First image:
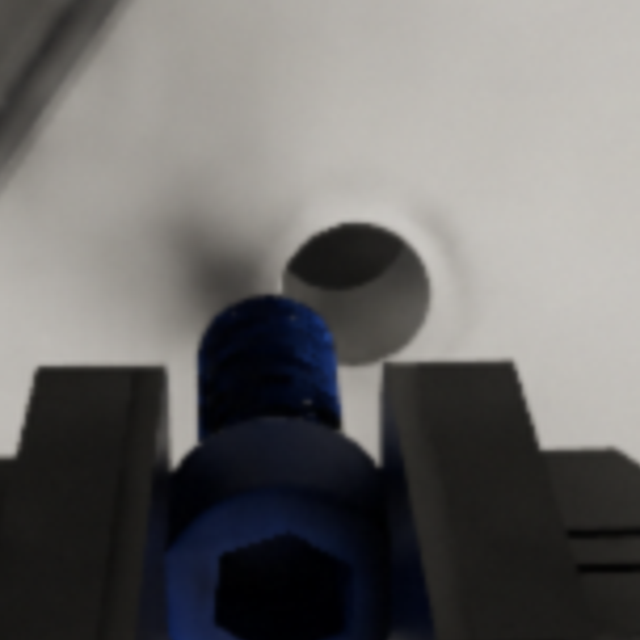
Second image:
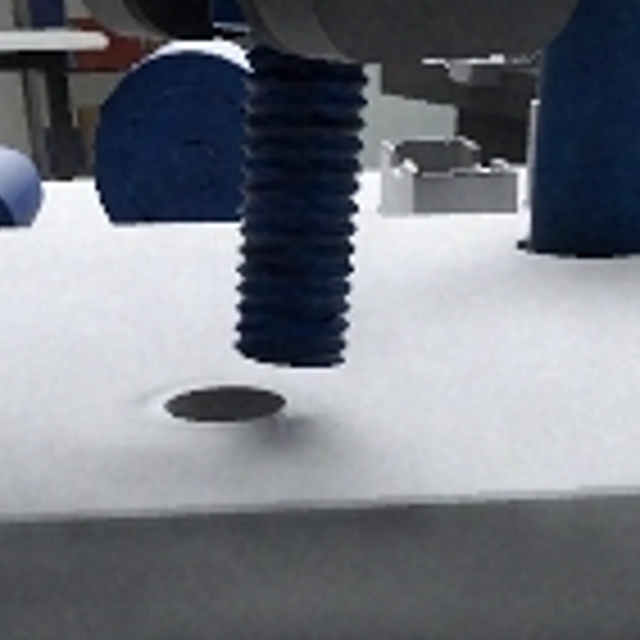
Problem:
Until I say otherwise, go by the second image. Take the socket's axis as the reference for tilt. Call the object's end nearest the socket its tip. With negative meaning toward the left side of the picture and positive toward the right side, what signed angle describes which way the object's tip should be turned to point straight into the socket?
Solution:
+6°
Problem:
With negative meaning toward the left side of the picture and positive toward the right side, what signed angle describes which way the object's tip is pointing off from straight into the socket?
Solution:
-6°
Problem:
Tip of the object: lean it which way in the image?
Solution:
Right
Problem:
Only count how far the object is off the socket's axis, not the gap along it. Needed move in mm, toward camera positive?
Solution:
-3.3 mm
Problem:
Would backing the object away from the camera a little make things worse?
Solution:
No
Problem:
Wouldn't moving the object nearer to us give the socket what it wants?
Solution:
No
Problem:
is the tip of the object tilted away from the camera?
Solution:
no
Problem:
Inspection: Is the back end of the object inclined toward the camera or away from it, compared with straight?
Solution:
The back end is inclined 3° away from the camera.
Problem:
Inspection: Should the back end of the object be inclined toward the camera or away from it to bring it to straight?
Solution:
The back end should be inclined 3° toward the camera.
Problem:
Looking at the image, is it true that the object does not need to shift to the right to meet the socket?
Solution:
Yes
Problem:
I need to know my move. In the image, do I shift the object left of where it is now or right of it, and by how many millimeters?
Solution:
Left of it, 5.0 mm
